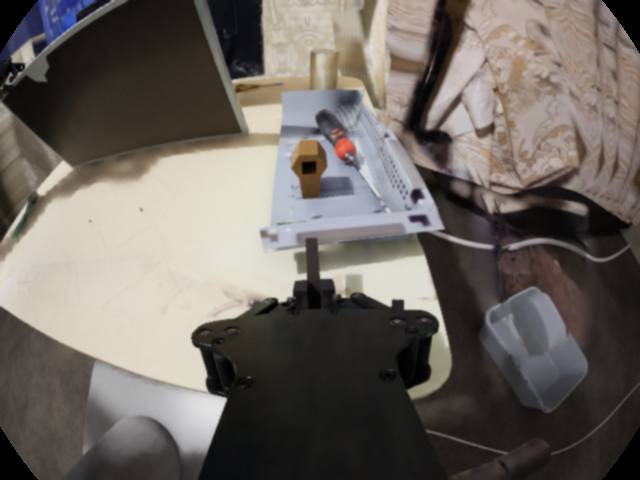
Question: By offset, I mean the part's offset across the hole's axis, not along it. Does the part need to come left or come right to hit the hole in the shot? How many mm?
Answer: Left, 1.8 mm
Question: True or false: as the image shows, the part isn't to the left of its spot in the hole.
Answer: True
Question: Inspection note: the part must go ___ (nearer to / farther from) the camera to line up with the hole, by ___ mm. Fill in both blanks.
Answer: Farther from, 1.8 mm
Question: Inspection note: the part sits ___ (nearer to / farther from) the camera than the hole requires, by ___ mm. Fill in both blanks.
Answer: Nearer to, 1.8 mm
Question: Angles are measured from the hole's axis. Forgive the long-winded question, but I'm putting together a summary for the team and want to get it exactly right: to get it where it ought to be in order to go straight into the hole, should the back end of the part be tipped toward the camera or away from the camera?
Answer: Toward
